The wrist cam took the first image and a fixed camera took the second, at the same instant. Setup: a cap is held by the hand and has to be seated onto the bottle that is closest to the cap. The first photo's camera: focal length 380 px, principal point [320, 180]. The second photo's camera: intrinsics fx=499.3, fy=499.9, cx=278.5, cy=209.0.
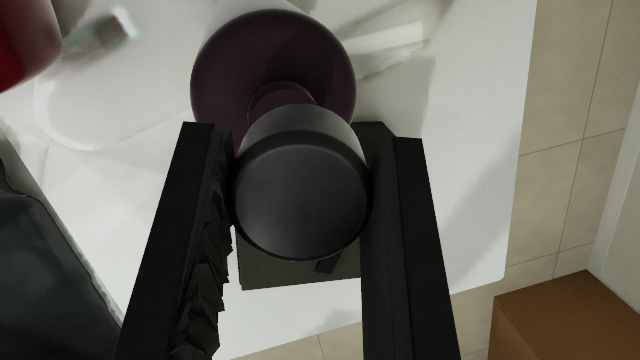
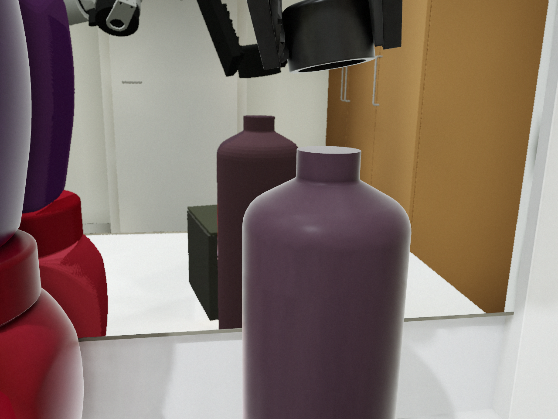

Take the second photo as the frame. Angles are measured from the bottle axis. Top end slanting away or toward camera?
away
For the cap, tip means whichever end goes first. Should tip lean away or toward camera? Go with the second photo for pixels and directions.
away
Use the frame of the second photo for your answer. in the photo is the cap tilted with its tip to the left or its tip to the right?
right
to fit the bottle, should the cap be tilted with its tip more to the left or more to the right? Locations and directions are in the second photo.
left
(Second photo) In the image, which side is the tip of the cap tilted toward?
Right
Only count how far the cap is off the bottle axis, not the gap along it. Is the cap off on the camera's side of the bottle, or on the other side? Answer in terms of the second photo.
the other side
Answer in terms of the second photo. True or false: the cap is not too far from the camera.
False
